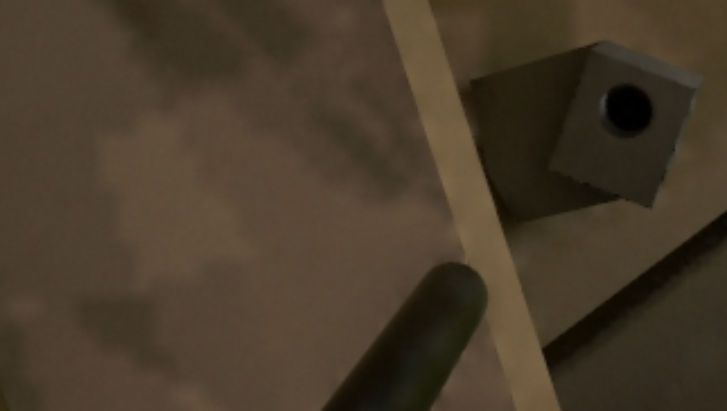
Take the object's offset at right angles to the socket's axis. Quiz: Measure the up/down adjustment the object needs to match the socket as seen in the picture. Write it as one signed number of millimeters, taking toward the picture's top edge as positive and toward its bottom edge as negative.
+2.6 mm

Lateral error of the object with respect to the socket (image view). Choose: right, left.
Left

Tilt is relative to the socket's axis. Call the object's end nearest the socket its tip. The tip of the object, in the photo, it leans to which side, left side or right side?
left
